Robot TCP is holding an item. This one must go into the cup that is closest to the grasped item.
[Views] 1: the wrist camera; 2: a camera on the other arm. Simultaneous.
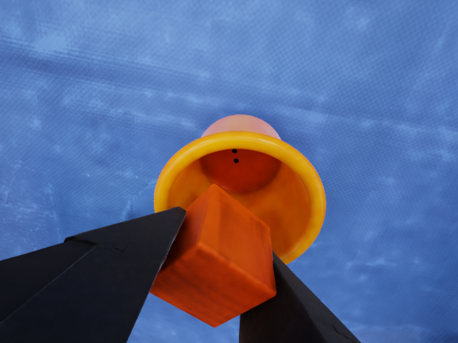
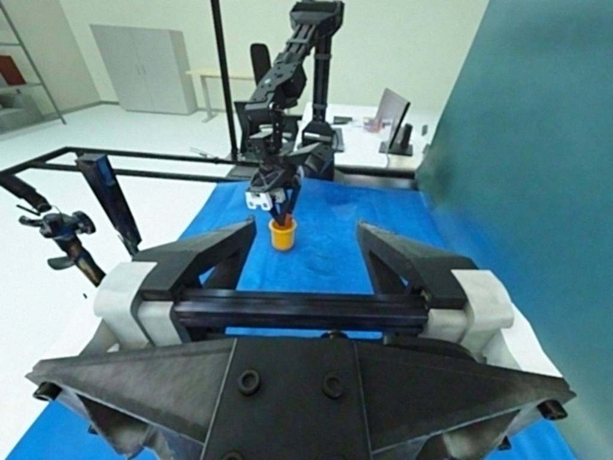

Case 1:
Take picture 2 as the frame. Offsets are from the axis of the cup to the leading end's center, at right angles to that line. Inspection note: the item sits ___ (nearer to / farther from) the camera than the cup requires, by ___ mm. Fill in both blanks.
Nearer to, 6.6 mm
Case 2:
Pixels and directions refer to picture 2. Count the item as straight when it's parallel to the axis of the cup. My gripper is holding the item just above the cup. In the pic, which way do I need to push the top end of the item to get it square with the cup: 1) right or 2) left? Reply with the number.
2
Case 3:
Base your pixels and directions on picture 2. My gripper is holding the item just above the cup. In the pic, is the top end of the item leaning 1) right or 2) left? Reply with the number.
1
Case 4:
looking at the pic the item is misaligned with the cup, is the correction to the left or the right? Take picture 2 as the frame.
to the left
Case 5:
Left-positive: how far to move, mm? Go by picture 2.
2.9 mm
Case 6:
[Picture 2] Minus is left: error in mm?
2.9 mm
